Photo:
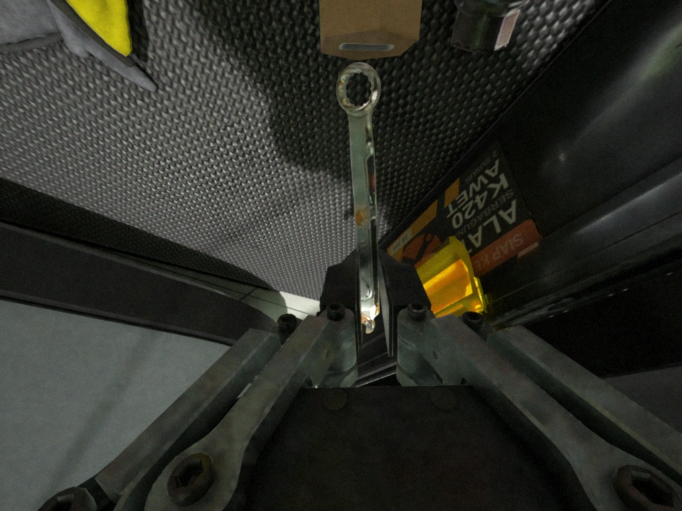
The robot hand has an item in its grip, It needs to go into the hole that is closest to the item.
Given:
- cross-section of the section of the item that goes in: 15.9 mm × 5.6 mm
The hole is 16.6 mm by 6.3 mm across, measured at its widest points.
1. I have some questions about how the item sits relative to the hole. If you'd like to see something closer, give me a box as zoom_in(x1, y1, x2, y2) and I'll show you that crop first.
zoom_in(220, 20, 420, 220)
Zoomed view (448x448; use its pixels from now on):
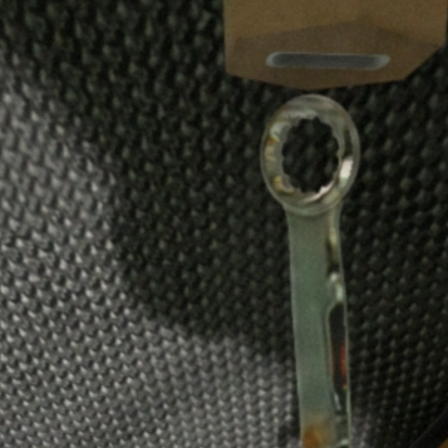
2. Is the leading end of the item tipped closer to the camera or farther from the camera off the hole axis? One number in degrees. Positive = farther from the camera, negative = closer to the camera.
-7.2
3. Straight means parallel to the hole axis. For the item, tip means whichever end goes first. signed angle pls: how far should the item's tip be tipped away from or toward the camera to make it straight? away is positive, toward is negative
+7.2°
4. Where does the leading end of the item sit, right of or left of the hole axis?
Left
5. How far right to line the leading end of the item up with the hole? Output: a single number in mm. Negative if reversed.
2.9
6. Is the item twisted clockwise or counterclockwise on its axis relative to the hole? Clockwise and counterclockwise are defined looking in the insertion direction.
Counterclockwise
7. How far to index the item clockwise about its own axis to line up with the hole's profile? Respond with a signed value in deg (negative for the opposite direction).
29.1
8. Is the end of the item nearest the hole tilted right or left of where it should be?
left
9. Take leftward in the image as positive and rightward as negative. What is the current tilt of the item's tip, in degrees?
3.4°
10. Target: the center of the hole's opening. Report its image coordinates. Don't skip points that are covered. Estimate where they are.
[327, 61]
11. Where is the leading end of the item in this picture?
[307, 95]
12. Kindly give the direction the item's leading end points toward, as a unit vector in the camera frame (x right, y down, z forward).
[-0.07, -0.86, -0.51]
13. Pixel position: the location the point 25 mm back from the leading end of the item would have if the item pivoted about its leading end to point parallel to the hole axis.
[304, 273]
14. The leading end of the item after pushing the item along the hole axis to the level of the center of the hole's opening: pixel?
[308, 62]
